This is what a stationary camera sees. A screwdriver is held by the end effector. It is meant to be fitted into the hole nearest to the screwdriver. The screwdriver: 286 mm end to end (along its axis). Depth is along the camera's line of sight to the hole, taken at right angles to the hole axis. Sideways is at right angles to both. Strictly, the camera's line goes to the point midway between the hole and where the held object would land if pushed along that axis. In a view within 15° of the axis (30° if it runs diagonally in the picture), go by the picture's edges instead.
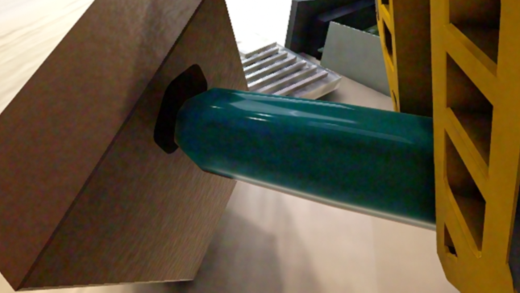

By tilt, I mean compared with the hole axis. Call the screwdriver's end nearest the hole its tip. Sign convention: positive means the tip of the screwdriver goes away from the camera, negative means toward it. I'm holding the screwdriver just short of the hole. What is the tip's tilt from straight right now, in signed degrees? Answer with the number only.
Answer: -5

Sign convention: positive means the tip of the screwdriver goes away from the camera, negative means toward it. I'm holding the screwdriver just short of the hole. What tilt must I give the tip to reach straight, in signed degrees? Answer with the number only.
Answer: 5

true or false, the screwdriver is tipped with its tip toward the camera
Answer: true

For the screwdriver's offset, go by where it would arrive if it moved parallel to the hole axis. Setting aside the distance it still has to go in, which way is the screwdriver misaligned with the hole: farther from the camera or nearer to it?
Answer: Nearer

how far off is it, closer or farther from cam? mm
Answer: closer, 2 mm

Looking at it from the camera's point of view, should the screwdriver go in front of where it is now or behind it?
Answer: behind

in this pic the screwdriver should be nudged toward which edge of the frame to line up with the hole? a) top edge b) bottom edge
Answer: a

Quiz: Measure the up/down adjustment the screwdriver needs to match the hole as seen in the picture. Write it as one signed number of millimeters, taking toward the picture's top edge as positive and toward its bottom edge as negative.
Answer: +4 mm

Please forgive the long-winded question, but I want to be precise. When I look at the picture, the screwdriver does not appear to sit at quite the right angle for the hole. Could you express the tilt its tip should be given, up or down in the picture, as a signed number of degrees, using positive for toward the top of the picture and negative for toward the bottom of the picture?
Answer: +12°
